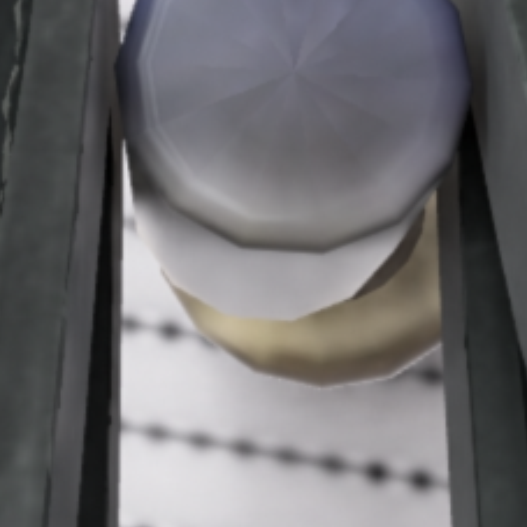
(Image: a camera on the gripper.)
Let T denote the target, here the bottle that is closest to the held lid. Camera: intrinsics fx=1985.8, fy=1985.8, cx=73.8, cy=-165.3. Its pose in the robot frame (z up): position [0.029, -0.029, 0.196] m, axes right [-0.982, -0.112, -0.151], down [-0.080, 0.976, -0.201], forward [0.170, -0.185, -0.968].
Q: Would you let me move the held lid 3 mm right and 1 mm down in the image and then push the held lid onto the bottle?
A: No. Tilt the held lid's tail end 5 degrees left and 4 degrees down in the image, pivoting on its leading end. Then make that move, and slide it straight on.
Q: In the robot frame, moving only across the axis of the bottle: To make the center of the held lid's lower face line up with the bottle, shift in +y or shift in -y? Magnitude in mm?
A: 0 mm
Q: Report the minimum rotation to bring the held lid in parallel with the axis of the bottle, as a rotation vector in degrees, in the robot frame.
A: [-5, 4, 0]
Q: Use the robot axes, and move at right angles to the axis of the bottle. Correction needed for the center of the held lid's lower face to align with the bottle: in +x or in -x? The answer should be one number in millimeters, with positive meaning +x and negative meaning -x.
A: -3
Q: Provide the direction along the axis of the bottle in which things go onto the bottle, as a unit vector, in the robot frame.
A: [0.00, 0.00, -1.00]
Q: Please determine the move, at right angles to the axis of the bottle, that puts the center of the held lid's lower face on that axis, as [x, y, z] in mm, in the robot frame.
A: [-3.1, 0.4, 0.0]
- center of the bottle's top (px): x=322, y=197
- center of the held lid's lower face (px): x=268, y=182
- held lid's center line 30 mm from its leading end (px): x=286, y=104
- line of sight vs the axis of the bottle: 2 degrees
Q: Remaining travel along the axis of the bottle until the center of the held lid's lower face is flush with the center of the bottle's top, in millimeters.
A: Can't tell exactly when looking along the axis: about 0 to 4 mm. A side view would help.
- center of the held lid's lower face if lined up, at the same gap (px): x=321, y=196
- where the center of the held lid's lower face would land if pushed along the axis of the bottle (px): x=270, y=183
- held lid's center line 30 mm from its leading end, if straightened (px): x=227, y=160
